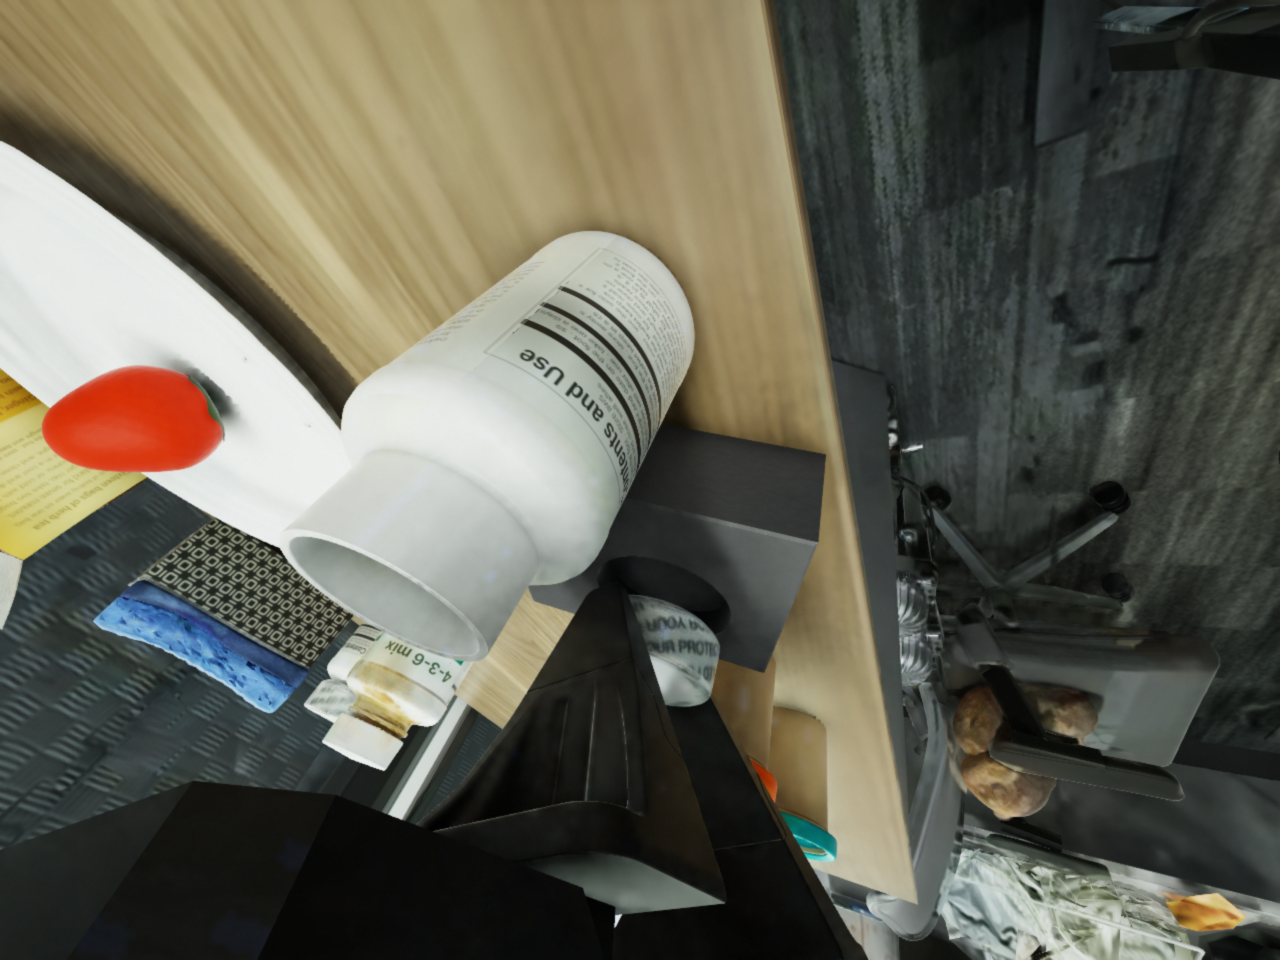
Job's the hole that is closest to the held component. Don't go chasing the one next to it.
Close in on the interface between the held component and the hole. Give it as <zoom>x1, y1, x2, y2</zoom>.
<zoom>540, 470, 810, 740</zoom>
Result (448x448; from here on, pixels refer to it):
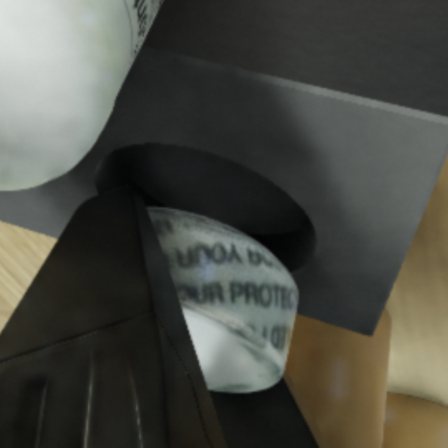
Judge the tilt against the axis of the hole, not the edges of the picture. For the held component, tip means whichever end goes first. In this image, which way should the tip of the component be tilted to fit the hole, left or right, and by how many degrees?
Right, 2 degrees
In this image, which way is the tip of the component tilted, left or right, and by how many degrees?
Left, 2 degrees
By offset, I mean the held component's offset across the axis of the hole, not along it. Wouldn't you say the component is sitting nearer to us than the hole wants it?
No
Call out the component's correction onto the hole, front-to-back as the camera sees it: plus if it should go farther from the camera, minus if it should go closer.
-2 mm
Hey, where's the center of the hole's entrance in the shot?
[201, 215]
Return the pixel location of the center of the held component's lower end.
[193, 259]
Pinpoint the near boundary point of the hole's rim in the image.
[220, 156]
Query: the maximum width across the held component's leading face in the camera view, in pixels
210
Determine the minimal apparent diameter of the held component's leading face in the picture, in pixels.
90
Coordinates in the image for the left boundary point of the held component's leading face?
[95, 226]
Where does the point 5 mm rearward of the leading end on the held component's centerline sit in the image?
[185, 284]
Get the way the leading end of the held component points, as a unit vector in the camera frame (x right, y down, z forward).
[0.29, -0.70, 0.65]
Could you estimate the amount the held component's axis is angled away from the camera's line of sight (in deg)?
65
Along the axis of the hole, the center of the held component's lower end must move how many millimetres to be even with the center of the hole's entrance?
8 mm
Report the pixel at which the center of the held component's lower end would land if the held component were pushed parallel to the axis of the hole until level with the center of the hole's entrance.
[205, 223]
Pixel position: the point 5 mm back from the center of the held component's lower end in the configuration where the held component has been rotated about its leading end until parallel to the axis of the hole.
[184, 284]
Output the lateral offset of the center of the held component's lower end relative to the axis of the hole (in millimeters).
3
